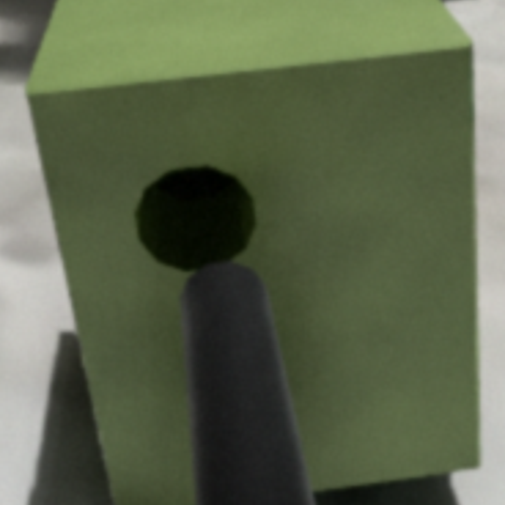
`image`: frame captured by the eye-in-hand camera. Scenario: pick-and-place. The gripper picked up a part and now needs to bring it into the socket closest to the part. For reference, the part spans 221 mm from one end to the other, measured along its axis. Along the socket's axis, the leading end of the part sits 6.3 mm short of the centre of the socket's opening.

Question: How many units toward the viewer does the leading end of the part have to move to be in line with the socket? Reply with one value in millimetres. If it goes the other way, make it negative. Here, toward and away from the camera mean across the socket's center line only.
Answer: 4
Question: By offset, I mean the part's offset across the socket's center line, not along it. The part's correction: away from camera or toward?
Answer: Toward the camera.
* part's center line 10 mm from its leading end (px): (227,360)
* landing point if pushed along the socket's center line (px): (221,259)
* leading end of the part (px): (224,294)
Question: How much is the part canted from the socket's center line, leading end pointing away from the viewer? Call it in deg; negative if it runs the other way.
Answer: 0.0
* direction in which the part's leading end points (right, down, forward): [-0.12, -0.47, 0.87]
